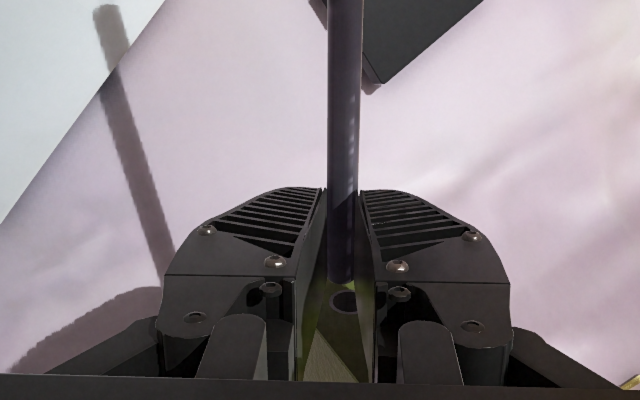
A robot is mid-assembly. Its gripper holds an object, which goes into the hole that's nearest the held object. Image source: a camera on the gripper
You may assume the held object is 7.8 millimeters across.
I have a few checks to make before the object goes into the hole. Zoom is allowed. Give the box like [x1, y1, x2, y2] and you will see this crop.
[250, 150, 420, 320]
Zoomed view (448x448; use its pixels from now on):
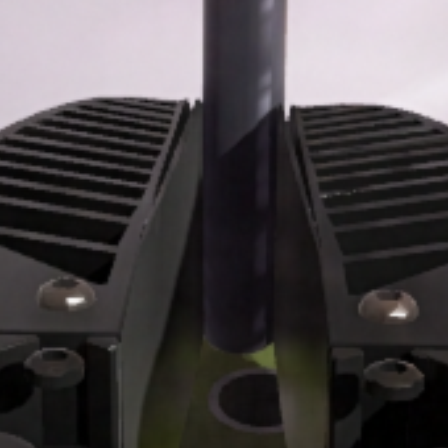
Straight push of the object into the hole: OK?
Not yet. Move the object 2.4 mm right and 3.9 mm to the near side. Then guide it straight in.
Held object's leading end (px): (239, 337)
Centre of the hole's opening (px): (262, 399)
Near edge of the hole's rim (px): (262, 427)
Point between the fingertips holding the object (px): (239, 212)
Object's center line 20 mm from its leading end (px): (242, 168)
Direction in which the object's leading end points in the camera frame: [0.00, 0.89, 0.45]
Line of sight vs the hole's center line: 53°
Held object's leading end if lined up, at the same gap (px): (262, 359)
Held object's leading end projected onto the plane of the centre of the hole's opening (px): (239, 376)
